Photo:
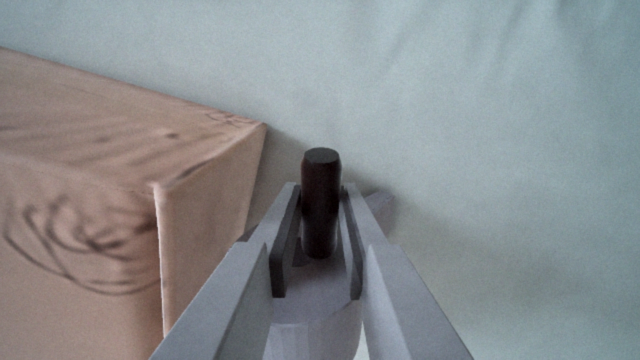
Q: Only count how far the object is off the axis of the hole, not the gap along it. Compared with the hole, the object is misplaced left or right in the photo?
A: Right
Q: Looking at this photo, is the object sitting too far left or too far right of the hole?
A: It's sitting too far right.
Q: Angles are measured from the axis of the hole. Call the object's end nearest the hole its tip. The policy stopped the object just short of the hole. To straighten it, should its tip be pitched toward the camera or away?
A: Its tip should be pitched toward the camera.
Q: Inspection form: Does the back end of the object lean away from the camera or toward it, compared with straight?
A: The back end leans 11° toward the camera.
